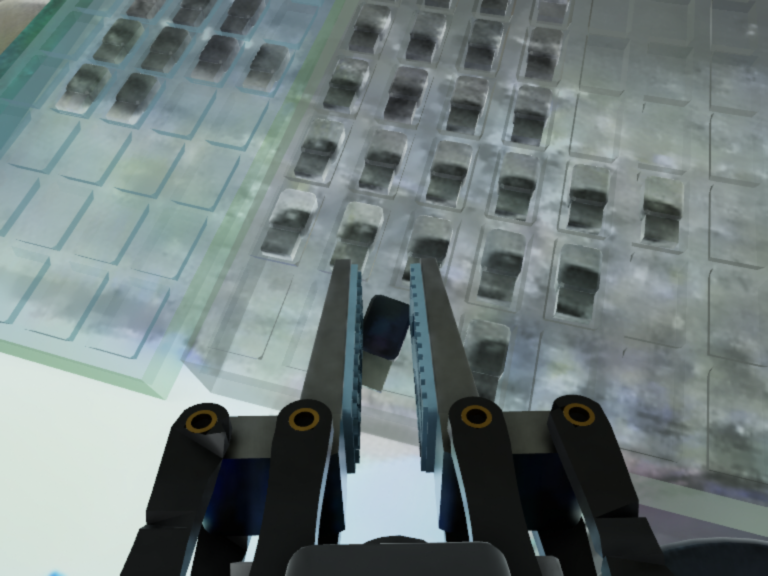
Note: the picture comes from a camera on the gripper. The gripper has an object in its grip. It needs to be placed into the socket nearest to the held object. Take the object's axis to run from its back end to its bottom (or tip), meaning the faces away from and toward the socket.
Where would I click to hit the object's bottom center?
(379,344)

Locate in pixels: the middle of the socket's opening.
(401,344)

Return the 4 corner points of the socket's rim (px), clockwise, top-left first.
(386,294), (440,306), (417,398), (359,384)

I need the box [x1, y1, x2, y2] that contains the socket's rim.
[359, 294, 440, 398]

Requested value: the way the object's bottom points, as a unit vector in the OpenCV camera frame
[0.01, 0.28, 0.96]

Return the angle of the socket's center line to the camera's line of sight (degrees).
23

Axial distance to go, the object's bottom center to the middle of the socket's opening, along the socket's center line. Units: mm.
8.1 mm

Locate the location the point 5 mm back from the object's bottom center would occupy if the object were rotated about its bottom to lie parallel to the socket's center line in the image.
(378,338)

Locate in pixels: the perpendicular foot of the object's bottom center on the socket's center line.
(400,334)

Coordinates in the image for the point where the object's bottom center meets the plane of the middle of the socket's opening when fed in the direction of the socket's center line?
(380,354)

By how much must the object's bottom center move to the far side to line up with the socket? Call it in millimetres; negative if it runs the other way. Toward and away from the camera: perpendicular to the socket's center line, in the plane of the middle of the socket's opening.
3.2

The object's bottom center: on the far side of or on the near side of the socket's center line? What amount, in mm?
3.2 mm to the near side

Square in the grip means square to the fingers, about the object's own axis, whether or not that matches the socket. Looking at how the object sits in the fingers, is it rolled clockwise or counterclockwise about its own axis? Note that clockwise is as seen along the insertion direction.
clockwise

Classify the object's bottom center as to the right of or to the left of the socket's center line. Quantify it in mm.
7.2 mm left

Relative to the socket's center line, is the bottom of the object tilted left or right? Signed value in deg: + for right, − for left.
-1

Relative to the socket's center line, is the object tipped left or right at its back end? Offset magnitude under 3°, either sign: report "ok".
ok

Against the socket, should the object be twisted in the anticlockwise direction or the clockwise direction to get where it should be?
anticlockwise

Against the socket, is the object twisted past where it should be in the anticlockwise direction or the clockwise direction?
clockwise

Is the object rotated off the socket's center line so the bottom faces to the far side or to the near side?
far side

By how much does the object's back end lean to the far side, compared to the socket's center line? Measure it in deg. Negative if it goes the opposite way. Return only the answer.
-13
